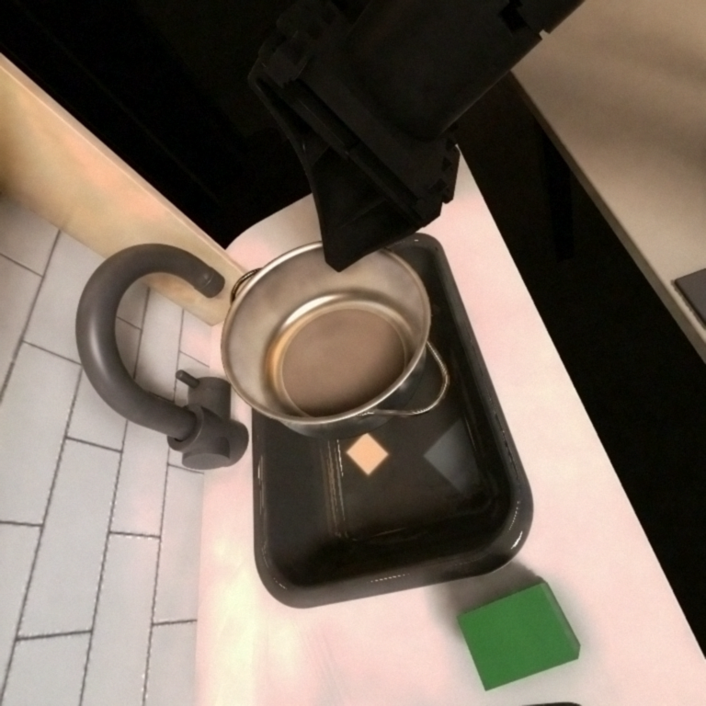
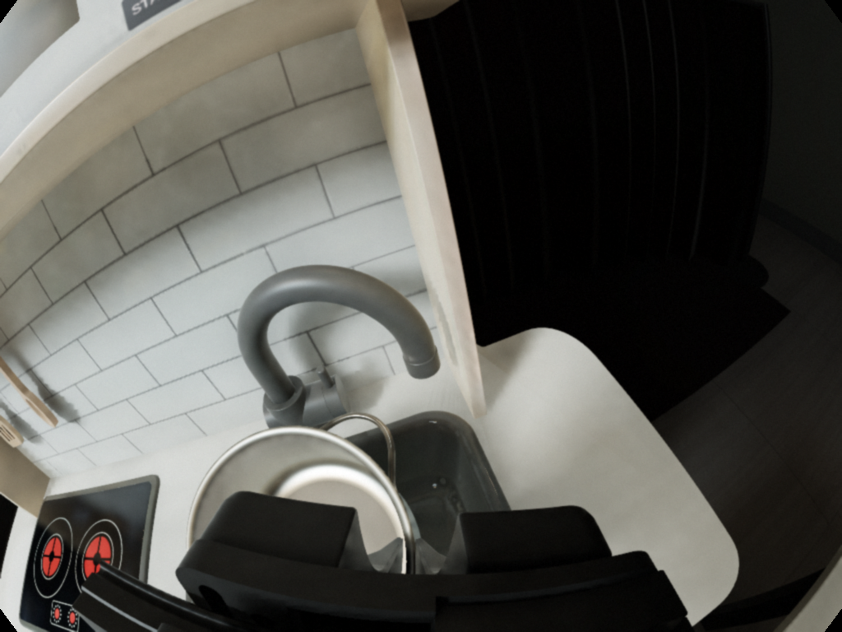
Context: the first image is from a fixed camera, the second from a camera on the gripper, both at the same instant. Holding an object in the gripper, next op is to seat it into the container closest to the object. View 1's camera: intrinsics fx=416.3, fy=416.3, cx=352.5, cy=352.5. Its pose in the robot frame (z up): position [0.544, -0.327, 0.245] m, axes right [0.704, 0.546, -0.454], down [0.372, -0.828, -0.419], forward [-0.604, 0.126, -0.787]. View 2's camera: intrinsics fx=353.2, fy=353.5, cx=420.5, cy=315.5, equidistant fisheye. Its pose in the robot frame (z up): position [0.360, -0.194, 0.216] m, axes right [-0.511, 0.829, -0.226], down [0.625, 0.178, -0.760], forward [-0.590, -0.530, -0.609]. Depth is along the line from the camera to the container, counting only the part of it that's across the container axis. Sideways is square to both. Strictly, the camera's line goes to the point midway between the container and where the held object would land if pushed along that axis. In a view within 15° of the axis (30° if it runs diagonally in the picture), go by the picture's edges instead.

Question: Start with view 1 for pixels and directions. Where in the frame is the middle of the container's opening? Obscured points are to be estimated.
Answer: (355, 393)
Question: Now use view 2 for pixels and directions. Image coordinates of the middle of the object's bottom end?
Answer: (327, 550)
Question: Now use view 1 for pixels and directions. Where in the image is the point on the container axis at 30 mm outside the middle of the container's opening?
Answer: (334, 377)
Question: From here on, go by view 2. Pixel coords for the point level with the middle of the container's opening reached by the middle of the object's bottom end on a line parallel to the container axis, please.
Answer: (342, 558)
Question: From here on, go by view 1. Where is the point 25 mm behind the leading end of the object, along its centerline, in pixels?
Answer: (332, 343)
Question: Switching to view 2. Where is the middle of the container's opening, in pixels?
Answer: (320, 558)
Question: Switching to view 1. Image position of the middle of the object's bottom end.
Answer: (342, 361)
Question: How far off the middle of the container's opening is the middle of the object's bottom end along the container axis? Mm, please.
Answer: 21.1 mm
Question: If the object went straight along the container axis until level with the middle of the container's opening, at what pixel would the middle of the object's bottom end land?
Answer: (356, 373)
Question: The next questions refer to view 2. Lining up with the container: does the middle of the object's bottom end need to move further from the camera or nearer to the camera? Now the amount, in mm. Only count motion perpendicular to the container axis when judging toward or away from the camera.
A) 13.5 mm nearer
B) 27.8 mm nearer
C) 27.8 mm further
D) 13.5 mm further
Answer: D
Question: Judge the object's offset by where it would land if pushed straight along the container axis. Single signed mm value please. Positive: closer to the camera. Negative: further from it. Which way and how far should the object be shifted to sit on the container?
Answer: -13.5
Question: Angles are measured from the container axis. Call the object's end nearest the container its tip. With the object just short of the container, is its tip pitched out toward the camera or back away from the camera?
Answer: Back away from the camera
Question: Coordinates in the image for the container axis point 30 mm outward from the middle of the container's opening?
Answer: (297, 546)
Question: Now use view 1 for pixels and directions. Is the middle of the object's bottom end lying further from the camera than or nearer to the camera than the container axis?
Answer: further
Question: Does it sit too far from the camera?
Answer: Yes.
